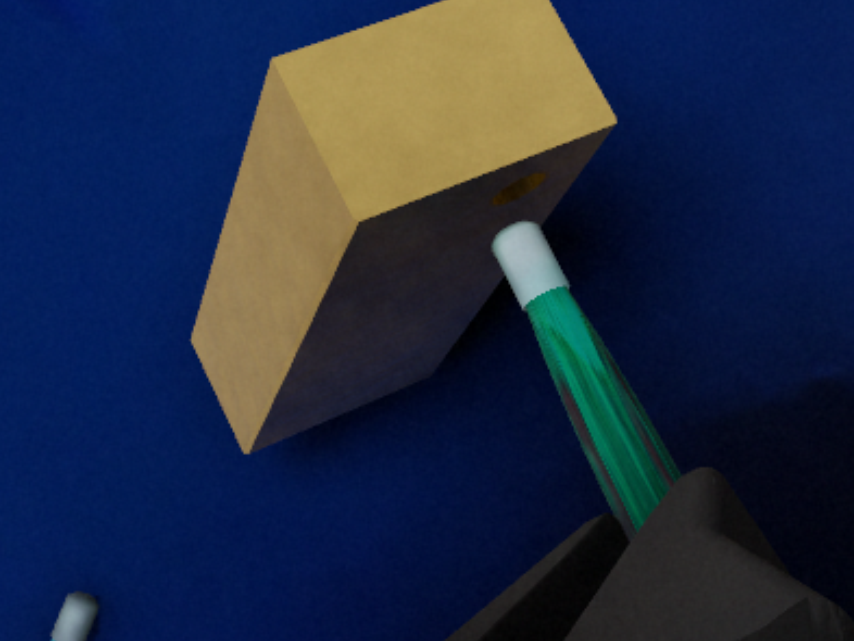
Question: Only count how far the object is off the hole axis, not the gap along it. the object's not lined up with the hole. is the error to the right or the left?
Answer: to the left
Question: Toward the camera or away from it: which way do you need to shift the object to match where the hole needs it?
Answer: Away
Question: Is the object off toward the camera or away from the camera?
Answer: toward the camera
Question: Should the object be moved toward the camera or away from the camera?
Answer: away from the camera
